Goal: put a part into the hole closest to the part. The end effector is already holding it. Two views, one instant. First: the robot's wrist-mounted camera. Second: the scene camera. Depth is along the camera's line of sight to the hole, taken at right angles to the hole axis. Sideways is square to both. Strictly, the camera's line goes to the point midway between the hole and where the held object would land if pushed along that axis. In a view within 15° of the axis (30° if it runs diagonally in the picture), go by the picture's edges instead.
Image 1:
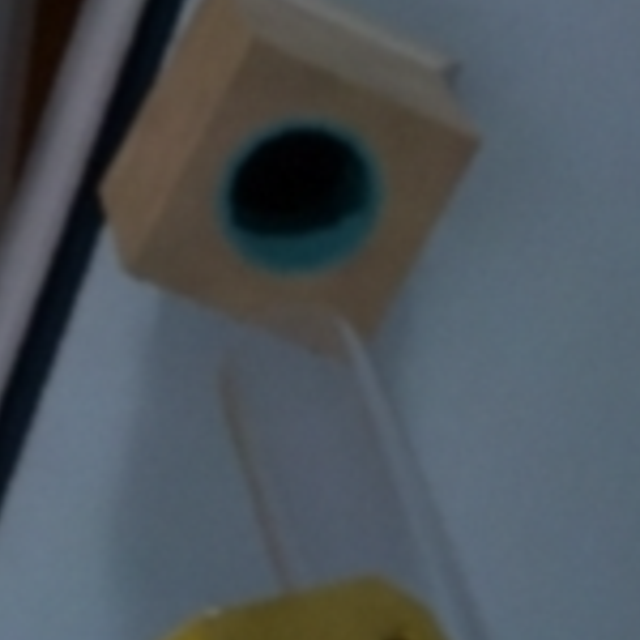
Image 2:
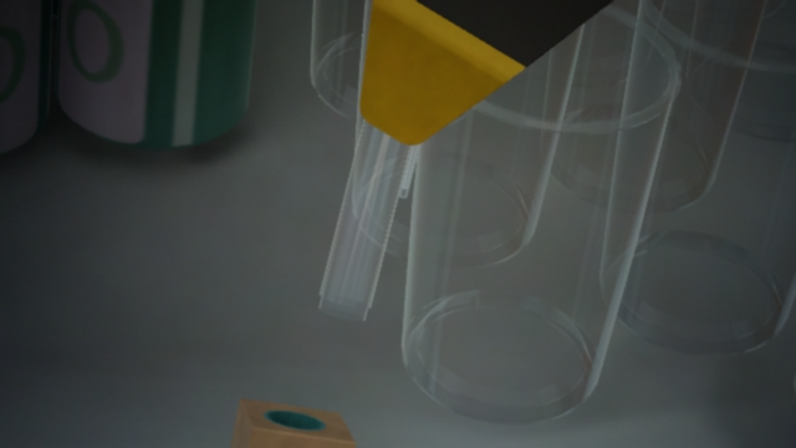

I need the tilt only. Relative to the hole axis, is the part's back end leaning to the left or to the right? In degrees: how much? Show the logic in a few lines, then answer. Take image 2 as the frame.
Leading end at (341, 314)
30 mm back along its center line: (374, 184)
If it were straight, that would be at (368, 184)
The difference has a component of 6.3 px to the right
At about 4.52 px/mm, that's 6.3 / 4.52 = 1.4 mm
Its back end leans asin(1.4 / 30) = 3° that way, so its leading end points to the left
Answer: 3° right
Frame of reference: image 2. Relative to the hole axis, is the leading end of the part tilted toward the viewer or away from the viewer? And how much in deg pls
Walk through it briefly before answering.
If it were straight, the part would be seen about 77° from end-on
It's seen about 81° from end-on
Its back end leans 81 - 77 = 4° away from the viewer, so its leading end points toward the viewer
Answer: 4° toward
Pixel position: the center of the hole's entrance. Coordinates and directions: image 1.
(300, 197)
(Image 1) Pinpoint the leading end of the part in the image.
(289, 363)
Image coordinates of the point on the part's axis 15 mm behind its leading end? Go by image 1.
(328, 466)
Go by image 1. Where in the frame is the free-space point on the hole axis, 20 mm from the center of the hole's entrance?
(344, 290)
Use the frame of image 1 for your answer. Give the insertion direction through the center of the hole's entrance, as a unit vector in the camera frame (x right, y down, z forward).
[-0.22, -0.33, 0.92]
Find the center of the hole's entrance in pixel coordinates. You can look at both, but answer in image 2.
(294, 420)
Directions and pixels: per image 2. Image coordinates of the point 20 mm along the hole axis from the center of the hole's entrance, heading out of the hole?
(311, 335)
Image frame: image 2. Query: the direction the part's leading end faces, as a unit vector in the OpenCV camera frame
[-0.24, 0.96, 0.12]
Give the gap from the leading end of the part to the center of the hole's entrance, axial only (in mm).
26.6
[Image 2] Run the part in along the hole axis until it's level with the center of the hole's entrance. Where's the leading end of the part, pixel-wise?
(318, 428)
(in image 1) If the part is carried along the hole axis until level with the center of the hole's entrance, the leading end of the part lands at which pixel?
(237, 231)
